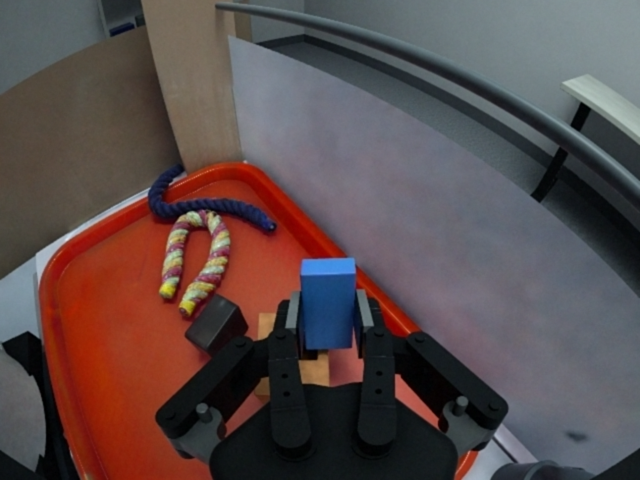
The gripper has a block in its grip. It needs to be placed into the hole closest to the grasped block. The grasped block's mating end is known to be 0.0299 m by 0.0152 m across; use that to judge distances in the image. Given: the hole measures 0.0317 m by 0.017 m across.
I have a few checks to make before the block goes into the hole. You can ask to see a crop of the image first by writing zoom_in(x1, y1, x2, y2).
zoom_in(210, 240, 410, 440)
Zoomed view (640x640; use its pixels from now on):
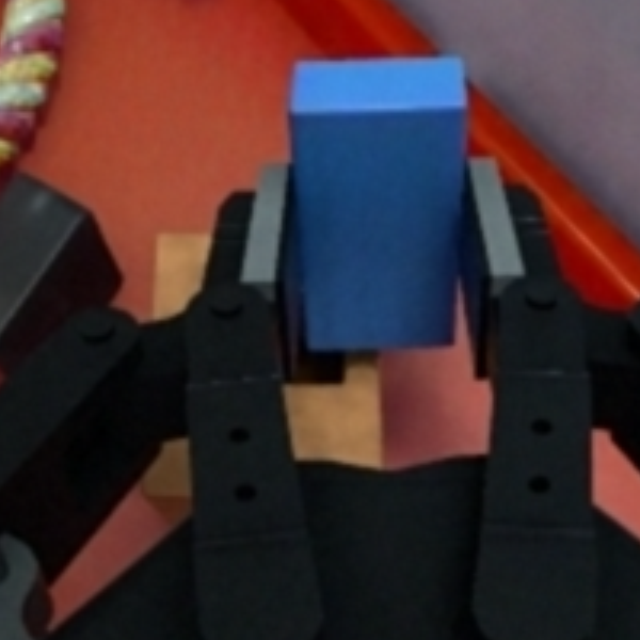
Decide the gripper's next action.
Tilt the block's back end 3° right and 22° towards the camera, pivoting on its lower end. Shift the block 23.2 mm left and 2.6 mm towards the camera. Then push it straight in.
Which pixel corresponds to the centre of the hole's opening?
[269, 347]
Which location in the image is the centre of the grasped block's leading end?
[381, 324]
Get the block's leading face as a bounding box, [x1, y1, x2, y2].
[307, 295, 456, 353]
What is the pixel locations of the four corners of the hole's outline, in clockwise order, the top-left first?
[196, 309], [344, 309], [346, 384], [192, 384]
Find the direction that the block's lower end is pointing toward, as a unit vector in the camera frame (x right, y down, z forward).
[0.04, 0.87, 0.49]
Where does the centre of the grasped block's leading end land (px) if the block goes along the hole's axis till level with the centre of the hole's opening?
[380, 333]
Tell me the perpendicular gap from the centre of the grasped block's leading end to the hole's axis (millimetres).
23.3 mm
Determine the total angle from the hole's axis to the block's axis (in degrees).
22°
